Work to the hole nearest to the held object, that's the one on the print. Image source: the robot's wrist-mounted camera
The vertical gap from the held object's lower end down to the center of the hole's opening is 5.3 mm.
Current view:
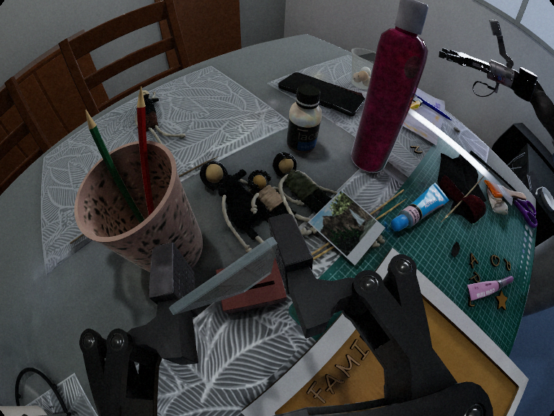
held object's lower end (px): (257, 282)
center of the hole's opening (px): (257, 285)
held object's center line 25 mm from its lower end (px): (255, 282)
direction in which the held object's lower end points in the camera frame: [-0.03, 0.31, 0.95]
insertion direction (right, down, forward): [-0.03, 0.52, 0.86]
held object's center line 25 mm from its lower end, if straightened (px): (255, 275)
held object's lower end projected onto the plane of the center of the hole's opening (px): (257, 283)

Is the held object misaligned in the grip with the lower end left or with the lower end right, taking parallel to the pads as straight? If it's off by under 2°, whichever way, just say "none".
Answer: none

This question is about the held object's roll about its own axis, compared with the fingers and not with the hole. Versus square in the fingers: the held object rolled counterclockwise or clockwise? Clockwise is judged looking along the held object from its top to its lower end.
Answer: counterclockwise

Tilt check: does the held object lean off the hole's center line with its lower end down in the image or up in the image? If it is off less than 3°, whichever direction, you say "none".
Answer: up

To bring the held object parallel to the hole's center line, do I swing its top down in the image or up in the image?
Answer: up

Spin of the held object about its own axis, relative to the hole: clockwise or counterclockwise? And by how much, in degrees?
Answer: 23° counterclockwise

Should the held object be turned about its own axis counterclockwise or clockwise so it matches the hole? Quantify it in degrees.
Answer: 23° clockwise
